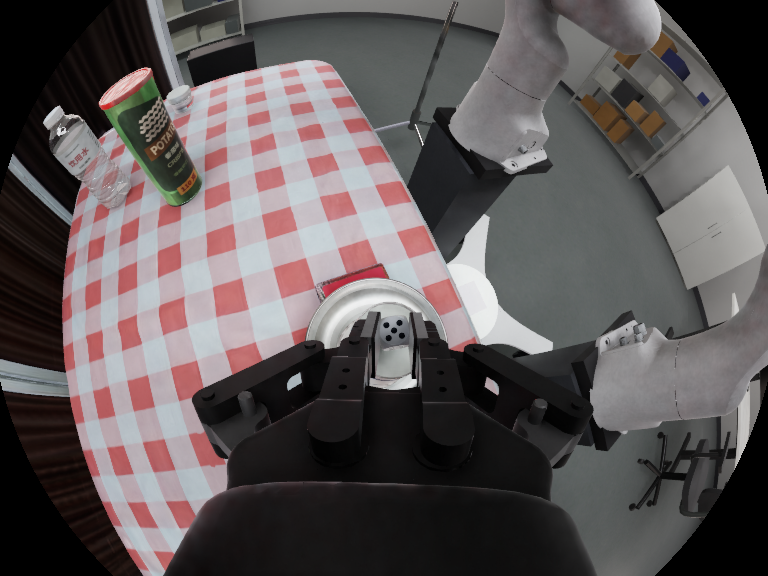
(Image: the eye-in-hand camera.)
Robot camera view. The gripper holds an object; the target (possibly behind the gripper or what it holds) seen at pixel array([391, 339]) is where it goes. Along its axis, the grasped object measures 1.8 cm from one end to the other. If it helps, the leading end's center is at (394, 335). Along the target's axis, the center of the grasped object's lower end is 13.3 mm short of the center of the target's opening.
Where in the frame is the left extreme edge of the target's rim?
(353, 338)
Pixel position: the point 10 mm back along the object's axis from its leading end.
(394, 332)
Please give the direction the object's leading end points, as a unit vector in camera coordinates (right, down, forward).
[0.04, 0.34, 0.94]
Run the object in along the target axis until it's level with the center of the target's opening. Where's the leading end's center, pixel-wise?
(390, 338)
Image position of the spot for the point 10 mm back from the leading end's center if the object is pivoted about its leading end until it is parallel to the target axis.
(397, 333)
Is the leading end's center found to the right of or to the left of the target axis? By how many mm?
0.8 mm left
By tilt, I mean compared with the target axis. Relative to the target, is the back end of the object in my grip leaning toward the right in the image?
No
